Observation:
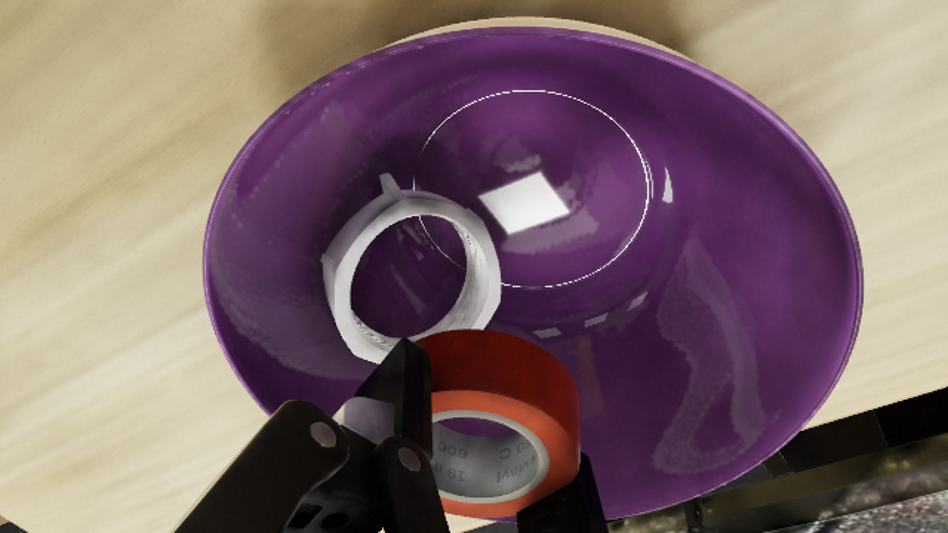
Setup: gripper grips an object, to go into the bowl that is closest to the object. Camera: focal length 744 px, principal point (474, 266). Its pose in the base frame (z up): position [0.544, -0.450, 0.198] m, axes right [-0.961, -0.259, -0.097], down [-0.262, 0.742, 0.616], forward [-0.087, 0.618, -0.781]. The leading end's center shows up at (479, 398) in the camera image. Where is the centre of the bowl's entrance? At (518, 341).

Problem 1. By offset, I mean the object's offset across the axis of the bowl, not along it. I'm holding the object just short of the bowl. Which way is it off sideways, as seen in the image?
Left.
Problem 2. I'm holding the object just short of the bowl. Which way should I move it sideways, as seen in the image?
Right.
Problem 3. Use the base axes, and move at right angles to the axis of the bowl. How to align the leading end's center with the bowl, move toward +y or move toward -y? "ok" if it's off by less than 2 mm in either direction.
-y
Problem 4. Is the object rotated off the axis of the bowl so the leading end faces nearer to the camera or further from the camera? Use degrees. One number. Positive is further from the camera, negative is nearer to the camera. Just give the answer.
-1.3
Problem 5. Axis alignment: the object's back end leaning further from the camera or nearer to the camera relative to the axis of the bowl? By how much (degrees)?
further, 1.3 degrees
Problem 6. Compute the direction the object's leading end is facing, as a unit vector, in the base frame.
[0.01, -0.02, -1.00]
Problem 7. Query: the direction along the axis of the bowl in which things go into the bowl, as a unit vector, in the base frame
[0.00, 0.00, -1.00]
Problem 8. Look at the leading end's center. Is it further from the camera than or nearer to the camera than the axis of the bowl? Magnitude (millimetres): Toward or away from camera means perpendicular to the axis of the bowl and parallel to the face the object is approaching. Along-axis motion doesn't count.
further, 20 mm
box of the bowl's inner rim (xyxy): [208, 36, 856, 522]
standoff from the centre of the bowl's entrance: 2 mm
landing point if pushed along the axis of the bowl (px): (479, 393)
